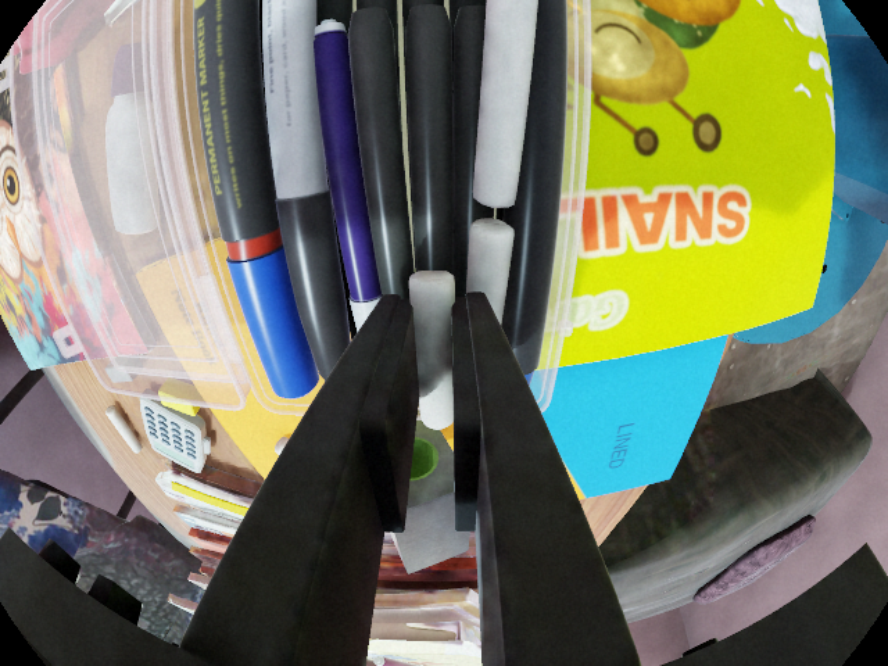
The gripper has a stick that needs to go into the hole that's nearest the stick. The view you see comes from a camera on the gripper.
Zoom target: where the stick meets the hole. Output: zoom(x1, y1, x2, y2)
zoom(320, 280, 570, 530)
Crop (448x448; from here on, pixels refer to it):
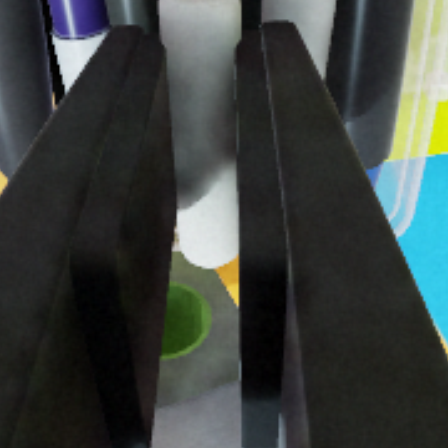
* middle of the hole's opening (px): (161, 318)
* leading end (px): (211, 250)
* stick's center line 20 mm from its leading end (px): (205, 121)
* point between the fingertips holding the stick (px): (205, 114)
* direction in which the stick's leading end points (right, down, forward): [0.03, 0.90, 0.44]
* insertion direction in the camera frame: [0.02, 0.84, 0.55]
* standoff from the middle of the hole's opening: 15.1 mm
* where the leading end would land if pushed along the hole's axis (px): (214, 317)
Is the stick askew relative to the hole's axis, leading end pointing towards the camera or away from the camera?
towards
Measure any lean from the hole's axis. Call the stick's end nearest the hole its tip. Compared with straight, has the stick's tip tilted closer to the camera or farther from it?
Closer to the camera.
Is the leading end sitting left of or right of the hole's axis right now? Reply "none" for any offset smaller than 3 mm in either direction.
right
